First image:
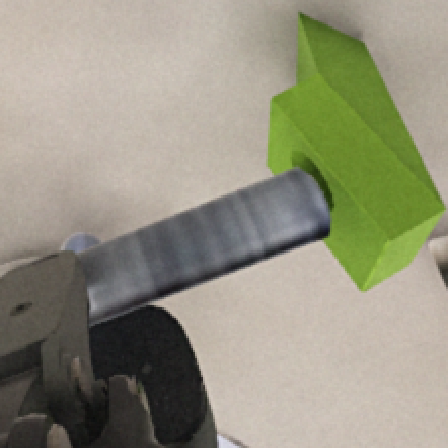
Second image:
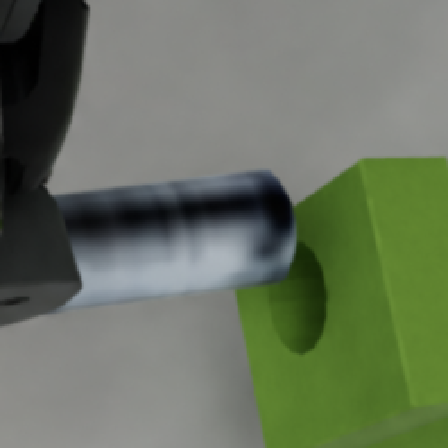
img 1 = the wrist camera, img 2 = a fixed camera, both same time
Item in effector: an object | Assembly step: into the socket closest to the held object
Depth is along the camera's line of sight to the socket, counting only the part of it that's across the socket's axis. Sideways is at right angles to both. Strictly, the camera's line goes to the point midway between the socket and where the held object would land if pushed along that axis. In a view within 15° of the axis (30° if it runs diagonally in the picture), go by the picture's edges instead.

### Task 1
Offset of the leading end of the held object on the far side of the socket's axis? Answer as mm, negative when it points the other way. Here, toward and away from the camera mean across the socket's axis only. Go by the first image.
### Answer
-13
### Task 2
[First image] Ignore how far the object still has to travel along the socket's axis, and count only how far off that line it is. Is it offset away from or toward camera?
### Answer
Toward
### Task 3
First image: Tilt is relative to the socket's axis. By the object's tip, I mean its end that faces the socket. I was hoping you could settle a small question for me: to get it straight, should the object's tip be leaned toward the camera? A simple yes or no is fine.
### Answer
No
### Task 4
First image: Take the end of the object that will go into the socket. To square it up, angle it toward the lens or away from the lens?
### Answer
Away from the lens
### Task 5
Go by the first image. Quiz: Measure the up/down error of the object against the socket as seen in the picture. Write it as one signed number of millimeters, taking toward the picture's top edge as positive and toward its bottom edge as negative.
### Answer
-5 mm
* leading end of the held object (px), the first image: [318, 198]
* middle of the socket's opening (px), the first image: [311, 180]
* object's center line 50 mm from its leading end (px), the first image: [139, 266]
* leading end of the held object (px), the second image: [280, 225]
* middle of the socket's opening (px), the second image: [296, 297]
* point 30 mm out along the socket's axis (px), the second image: [137, 309]
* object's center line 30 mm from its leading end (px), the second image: [107, 247]
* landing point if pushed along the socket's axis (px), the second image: [309, 223]
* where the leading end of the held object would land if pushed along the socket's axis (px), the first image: [335, 188]
